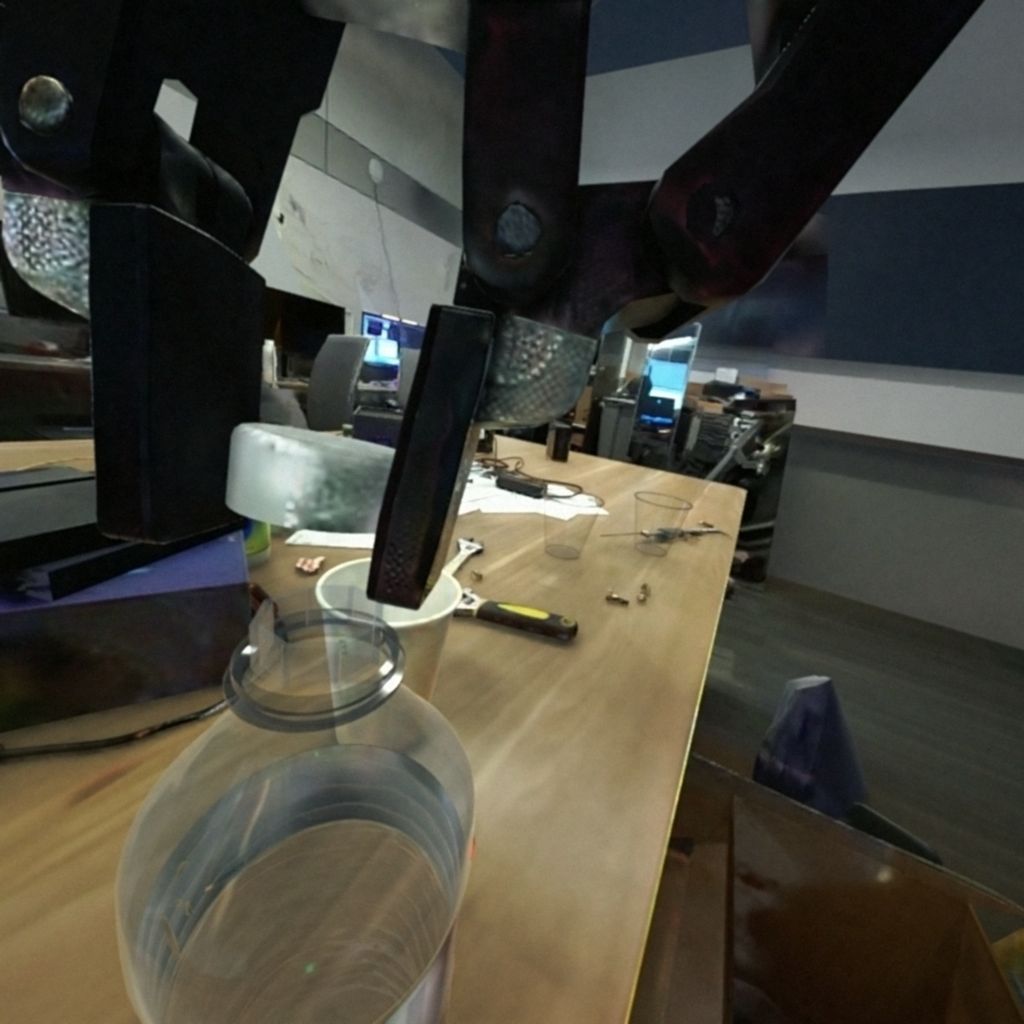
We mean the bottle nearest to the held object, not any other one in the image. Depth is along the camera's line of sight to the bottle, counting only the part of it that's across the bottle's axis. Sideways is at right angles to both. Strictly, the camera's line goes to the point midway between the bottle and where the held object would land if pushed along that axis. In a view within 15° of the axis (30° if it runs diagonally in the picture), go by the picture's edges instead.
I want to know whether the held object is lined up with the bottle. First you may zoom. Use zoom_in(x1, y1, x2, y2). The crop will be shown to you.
zoom_in(160, 390, 510, 740)
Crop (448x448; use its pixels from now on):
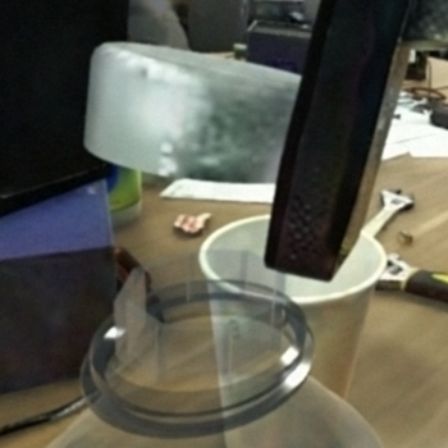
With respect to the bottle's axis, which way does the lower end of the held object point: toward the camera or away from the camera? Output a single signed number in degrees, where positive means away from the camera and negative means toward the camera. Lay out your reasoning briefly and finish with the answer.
Lower end at (207, 153)
10 mm back along its center line: (219, 73)
If it were straight, that would be at (208, 73)
The difference has a component of 1.7 px away from the camera
At about 1.61 px/mm, that's 1.7 / 1.61 = 1.1 mm
Its tail end leans asin(1.1 / 10) = 6° that way, so its lower end points toward the camera
So: -6
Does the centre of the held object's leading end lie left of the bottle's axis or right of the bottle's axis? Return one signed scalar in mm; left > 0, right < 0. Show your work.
Lower end at (207, 153), bottle at (207, 284)
Gap along the axis ≈ 18.4 mm
Pushed straight on, it lands at (205, 284)
Its miss has a component of 2.5 px left
Scale that way ≈ 8.22 px/mm
Offset = 2.5 / 8.22 = 0.3 mm
So: 0.3
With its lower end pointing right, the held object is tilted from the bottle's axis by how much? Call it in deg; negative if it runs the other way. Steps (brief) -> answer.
Lower end at (207, 153)
10 mm back along its center line: (219, 73)
If it were straight, that would be at (208, 73)
The difference has a component of 10.8 px right
At about 9.11 px/mm, that's 10.8 / 9.11 = 1.2 mm
Its tail end leans asin(1.2 / 10) = 7° that way, so its lower end points left
So: -7
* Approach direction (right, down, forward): [-0.14, 0.95, 0.29]
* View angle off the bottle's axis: 59 deg
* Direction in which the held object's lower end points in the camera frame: [-0.21, 0.97, 0.15]
